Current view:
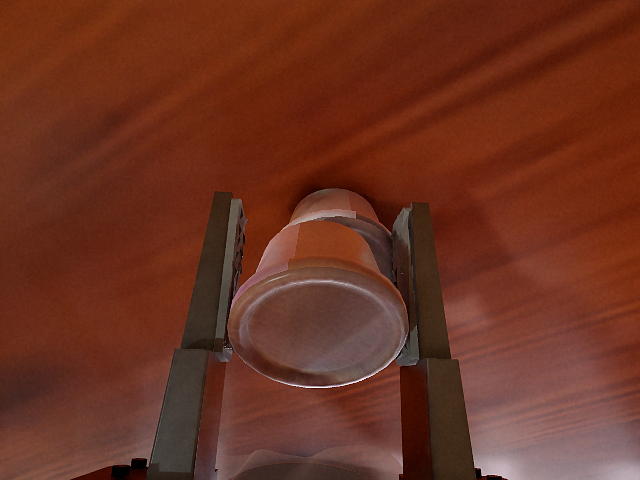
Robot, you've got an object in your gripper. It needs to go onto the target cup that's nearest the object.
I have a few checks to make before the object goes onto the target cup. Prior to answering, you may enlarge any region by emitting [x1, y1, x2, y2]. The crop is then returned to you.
[130, 60, 460, 390]
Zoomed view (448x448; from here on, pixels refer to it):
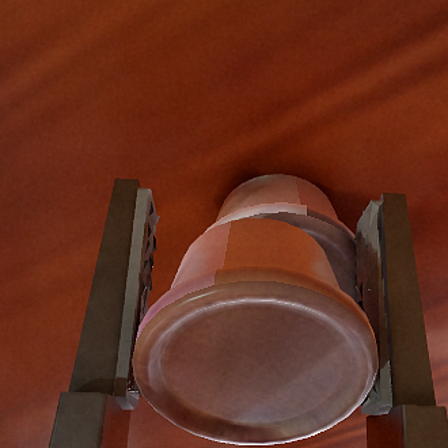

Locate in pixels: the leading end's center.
(255, 276)

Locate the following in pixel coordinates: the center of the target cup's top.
(277, 289)

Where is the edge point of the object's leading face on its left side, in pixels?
(180, 276)

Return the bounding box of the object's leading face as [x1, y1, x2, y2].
[180, 214, 330, 328]

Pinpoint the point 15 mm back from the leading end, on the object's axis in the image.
(255, 330)

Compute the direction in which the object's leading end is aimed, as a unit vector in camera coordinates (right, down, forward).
[0.00, -0.61, 0.79]

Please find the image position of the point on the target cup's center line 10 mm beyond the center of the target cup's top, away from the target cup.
(278, 321)

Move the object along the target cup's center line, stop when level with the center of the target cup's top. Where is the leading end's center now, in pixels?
(256, 250)

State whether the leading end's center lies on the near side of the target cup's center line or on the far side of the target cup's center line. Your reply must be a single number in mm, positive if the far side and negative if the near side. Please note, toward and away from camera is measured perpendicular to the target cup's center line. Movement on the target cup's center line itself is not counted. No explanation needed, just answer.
-11

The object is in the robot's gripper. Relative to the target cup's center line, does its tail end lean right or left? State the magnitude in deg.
1 deg right

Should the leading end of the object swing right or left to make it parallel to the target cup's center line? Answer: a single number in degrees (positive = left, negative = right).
-1
